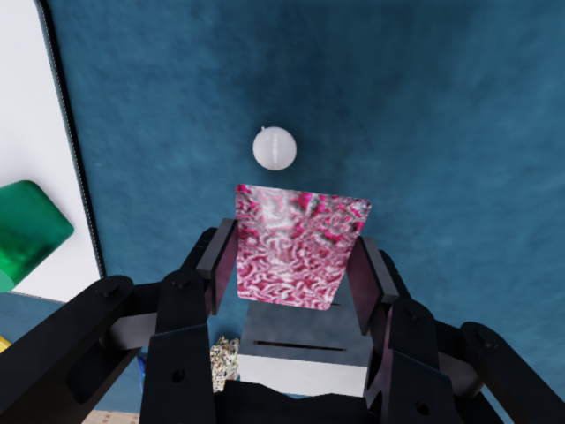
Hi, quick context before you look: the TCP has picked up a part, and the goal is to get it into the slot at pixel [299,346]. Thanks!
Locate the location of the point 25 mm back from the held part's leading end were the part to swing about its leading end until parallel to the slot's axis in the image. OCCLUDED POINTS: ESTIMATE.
(283, 275)
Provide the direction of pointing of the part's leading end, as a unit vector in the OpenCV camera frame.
[-0.10, 0.77, 0.63]
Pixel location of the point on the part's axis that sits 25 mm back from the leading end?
(287, 280)
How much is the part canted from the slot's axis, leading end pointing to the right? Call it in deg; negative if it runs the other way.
-6
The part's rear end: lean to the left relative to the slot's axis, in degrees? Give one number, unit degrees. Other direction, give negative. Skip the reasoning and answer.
-6
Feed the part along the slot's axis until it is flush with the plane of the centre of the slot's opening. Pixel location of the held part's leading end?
(281, 336)
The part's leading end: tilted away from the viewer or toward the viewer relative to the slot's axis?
away
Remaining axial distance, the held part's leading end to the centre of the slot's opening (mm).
34.1 mm
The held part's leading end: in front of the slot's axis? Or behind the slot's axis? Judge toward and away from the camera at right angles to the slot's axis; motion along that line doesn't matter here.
behind
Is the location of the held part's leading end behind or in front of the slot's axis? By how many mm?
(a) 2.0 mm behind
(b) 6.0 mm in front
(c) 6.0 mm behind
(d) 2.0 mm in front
c
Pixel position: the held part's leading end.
(282, 304)
